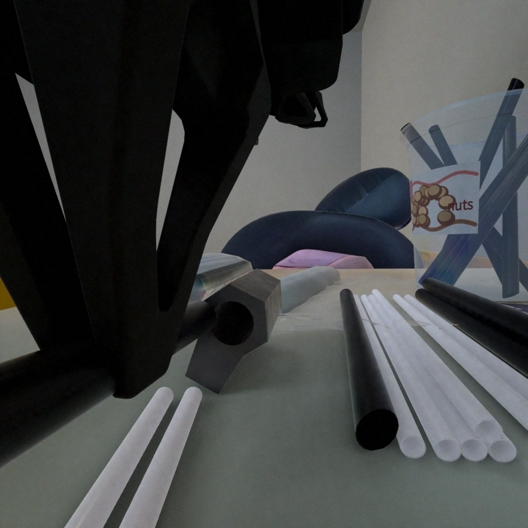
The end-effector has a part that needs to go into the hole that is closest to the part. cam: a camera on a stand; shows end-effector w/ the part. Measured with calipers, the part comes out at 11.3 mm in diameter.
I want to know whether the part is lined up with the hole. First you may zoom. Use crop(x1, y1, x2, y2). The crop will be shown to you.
crop(120, 230, 290, 400)
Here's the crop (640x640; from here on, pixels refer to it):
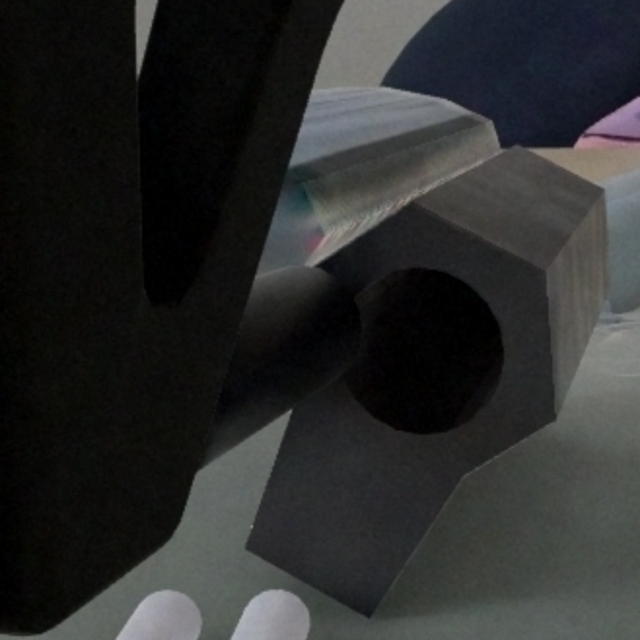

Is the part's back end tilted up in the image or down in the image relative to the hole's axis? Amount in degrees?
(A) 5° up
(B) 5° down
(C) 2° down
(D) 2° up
A

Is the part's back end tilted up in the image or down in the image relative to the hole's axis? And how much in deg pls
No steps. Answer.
Up, 5°

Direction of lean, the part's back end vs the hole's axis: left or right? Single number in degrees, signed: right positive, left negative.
0

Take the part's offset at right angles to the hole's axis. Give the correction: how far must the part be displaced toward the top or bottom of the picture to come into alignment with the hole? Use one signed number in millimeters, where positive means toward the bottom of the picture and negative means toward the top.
+2.6 mm

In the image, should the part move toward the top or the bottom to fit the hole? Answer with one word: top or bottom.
bottom

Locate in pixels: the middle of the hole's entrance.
(420, 351)

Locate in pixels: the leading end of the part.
(300, 327)

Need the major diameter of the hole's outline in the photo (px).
170 px

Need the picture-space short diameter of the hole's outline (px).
160 px

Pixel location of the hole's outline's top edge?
(419, 267)

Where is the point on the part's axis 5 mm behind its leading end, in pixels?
(280, 337)

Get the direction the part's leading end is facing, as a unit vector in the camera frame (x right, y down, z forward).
[0.14, 0.01, 0.99]

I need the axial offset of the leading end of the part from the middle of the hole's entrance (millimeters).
3.0 mm

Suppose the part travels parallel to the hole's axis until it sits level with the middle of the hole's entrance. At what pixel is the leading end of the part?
(312, 319)

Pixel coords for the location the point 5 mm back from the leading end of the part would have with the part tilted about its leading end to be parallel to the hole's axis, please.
(280, 342)

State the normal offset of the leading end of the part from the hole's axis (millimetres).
10.6 mm
